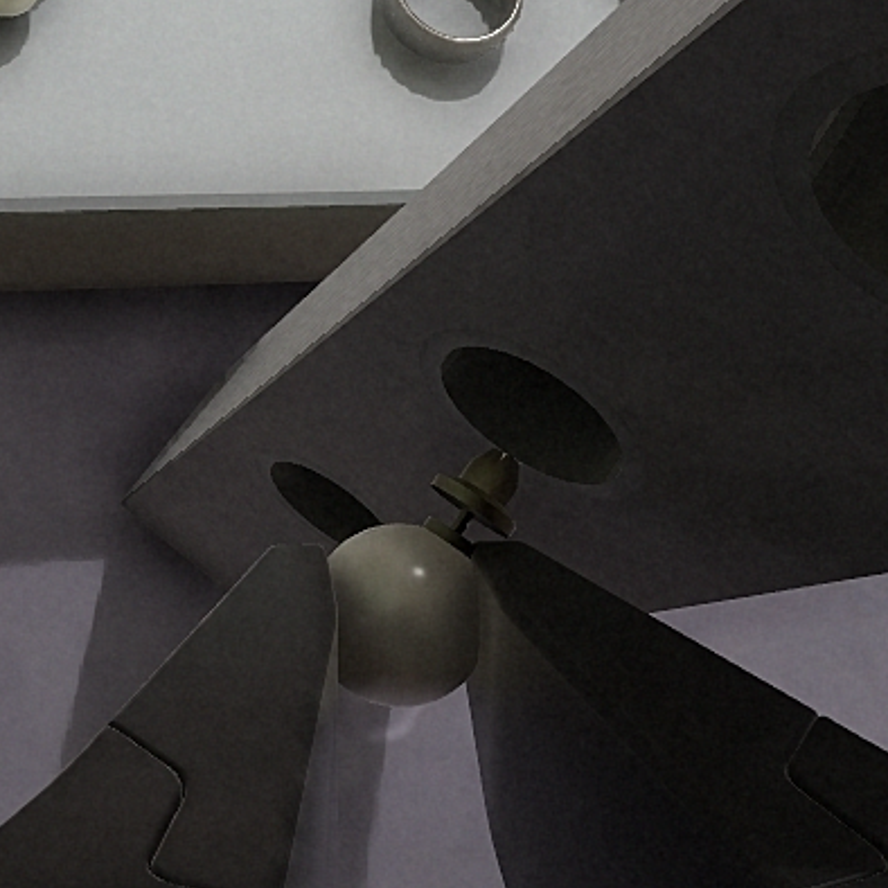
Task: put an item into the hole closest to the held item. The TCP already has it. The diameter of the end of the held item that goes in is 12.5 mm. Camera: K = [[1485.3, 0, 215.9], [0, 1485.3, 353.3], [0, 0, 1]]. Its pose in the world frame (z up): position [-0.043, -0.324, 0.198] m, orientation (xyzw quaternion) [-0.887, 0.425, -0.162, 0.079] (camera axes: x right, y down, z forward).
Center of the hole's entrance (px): (528, 417)
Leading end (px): (508, 454)
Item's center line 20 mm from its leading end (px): (351, 684)
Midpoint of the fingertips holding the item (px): (378, 611)
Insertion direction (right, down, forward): [0.59, -0.73, 0.35]
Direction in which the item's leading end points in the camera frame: [0.57, -0.81, 0.08]
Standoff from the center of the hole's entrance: 3.5 mm
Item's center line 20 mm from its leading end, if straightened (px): (355, 676)
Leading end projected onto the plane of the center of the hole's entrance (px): (532, 419)
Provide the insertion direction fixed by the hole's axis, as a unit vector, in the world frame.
[1.00, 0.00, 0.00]
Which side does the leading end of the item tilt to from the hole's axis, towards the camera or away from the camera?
Towards
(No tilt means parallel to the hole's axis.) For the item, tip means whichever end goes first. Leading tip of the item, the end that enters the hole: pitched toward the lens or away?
Toward the lens
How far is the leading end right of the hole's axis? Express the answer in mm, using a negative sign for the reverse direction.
0.3
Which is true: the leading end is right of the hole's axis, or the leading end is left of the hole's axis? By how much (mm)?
Right, 0.3 mm
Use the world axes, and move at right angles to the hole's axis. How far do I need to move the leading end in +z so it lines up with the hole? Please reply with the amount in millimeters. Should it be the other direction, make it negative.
-0.1
